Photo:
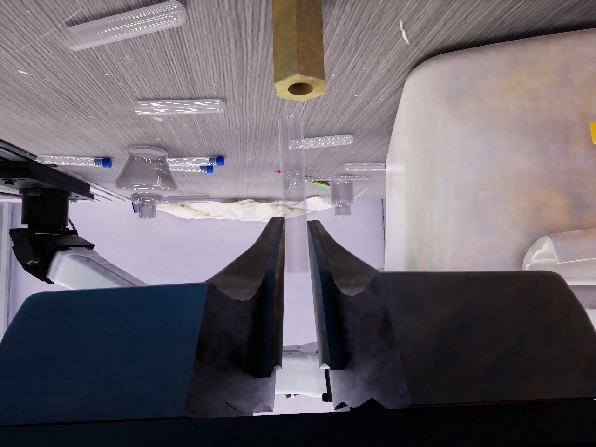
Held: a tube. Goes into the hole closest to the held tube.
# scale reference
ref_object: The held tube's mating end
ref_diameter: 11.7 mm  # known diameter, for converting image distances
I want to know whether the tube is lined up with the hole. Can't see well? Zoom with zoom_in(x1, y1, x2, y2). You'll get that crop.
zoom_in(210, 50, 370, 210)
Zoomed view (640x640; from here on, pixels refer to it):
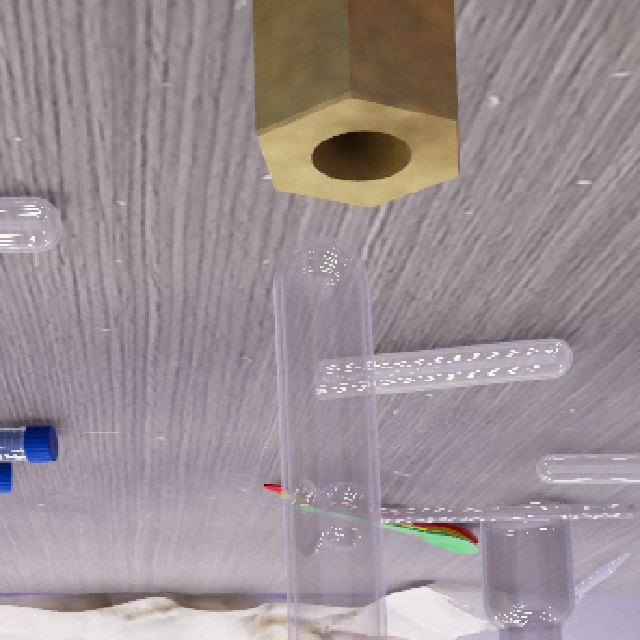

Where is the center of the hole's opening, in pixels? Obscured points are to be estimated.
[361, 157]

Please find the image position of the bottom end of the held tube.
[319, 240]

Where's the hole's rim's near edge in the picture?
[361, 131]

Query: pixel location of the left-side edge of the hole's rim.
[311, 158]

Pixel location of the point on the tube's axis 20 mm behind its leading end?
[327, 402]

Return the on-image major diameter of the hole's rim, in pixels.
101

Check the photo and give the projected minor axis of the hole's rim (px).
50

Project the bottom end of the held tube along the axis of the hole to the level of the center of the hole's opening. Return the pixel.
[317, 142]

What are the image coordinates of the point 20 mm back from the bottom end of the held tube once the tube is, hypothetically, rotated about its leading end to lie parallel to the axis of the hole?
[324, 402]

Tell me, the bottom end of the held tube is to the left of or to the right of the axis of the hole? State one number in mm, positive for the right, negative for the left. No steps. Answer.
-5

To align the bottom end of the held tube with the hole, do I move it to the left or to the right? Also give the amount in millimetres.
5 mm right

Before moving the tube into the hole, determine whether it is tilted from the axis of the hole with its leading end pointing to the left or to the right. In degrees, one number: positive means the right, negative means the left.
-1

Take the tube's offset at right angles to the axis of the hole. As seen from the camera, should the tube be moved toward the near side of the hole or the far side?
far

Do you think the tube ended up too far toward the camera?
Yes
